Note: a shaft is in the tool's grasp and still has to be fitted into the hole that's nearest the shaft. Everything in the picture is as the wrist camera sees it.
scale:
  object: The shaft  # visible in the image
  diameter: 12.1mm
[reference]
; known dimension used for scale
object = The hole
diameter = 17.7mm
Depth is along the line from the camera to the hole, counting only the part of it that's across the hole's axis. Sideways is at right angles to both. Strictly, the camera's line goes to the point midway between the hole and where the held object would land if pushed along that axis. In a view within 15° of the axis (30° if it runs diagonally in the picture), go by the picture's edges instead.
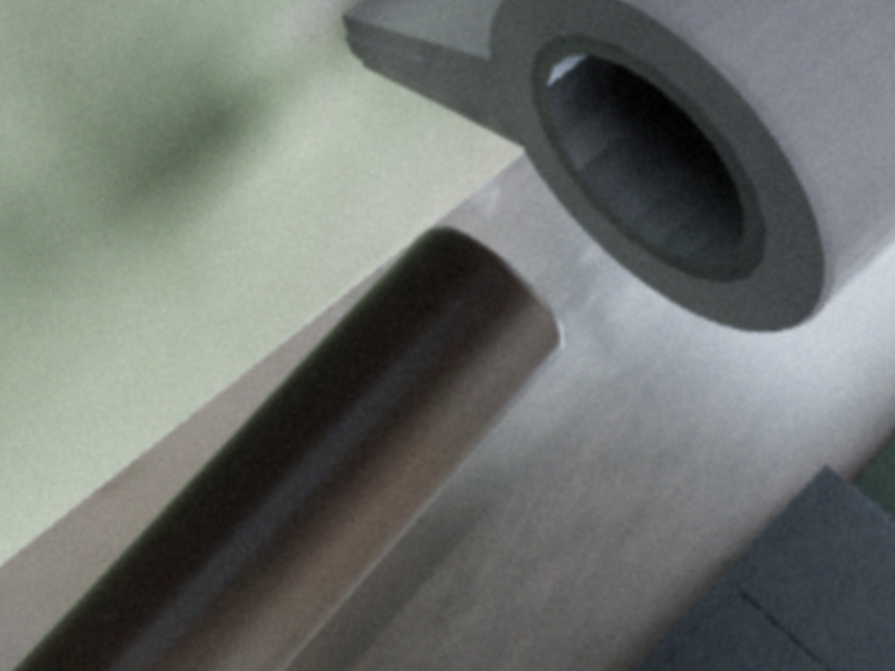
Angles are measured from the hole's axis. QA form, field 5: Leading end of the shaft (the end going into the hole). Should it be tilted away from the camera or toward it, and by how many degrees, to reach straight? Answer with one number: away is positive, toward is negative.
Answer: 5°

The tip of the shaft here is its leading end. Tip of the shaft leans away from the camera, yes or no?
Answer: No

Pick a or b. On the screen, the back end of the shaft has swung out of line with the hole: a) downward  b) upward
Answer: a

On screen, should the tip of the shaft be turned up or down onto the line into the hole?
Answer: down
